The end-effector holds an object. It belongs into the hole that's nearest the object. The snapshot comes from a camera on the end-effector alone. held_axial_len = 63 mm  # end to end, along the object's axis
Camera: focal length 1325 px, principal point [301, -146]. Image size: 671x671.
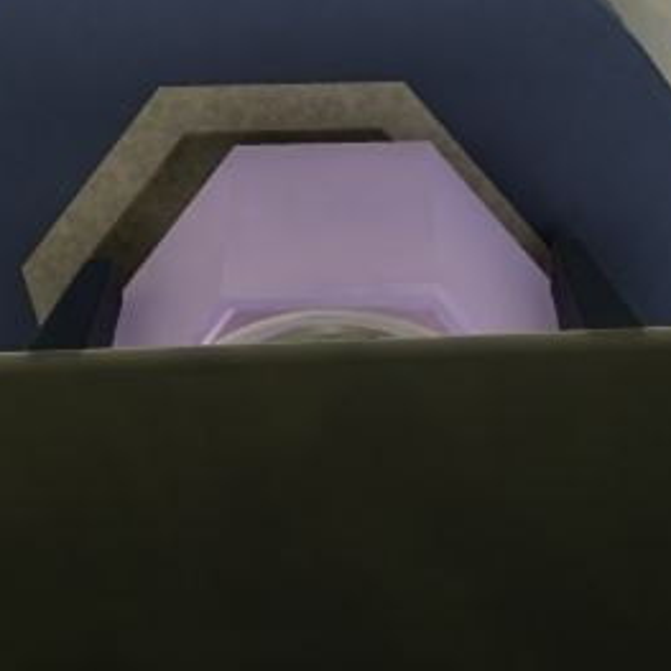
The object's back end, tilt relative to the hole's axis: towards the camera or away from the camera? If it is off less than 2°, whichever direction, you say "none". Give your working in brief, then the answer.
If it were straight, the object would be seen about 29° from end-on
It's seen about 28° from end-on
Its back end leans 29 - 28 = 1° towards the camera, so its leading end points away from the camera
=> none
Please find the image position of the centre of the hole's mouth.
[289, 321]
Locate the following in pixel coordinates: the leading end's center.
[337, 328]
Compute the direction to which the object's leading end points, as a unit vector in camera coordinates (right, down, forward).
[0.02, -0.14, 0.99]
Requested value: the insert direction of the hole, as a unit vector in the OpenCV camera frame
[0.03, -0.16, 0.99]
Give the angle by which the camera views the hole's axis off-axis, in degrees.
29°
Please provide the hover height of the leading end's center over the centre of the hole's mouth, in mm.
1.0 mm
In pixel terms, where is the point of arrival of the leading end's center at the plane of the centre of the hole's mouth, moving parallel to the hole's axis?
[337, 324]
